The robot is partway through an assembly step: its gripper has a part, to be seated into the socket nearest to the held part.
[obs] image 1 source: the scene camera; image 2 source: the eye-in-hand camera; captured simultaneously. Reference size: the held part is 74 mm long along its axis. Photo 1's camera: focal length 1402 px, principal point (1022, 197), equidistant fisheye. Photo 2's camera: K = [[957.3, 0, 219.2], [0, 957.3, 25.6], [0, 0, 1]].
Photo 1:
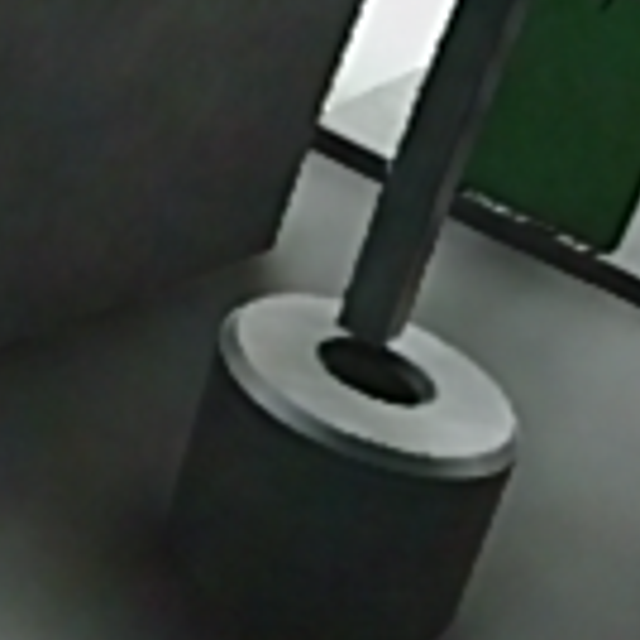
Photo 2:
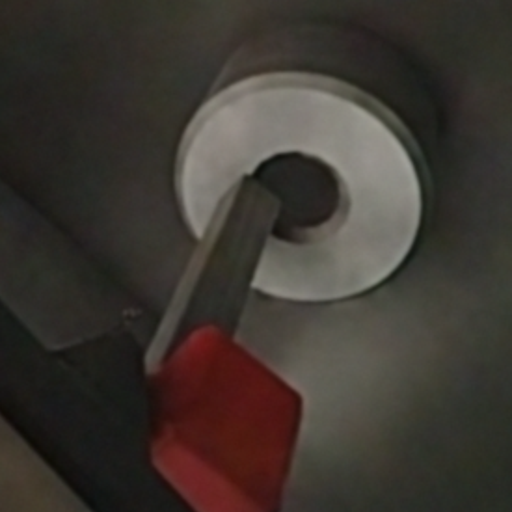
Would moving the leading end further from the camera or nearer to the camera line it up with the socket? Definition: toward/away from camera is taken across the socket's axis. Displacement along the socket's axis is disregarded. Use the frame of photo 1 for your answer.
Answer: Nearer
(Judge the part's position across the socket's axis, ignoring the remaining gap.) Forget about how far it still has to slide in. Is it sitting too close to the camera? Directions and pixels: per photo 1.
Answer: No
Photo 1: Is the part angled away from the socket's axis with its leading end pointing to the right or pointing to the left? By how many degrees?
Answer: 1° right
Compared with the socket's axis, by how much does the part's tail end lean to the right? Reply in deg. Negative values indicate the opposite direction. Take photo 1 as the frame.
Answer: -1
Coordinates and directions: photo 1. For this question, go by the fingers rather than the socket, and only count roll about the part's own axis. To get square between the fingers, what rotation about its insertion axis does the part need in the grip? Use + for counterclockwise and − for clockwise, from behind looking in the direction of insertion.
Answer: -12°
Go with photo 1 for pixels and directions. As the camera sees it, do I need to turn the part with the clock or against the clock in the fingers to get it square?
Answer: with
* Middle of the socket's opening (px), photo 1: (377, 371)
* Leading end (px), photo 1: (368, 331)
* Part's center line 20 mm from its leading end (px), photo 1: (414, 200)
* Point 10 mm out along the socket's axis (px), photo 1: (401, 305)
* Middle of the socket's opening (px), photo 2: (298, 198)
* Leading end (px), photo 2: (250, 199)
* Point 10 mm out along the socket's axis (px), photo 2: (288, 229)
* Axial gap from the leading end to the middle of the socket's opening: 2 mm
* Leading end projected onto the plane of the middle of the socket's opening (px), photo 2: (252, 194)
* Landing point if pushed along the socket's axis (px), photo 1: (364, 342)
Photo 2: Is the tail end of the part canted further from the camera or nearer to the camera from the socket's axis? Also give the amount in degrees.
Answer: 1° further
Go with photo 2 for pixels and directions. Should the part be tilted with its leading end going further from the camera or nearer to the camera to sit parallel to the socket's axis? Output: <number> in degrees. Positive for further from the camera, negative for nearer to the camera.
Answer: 1
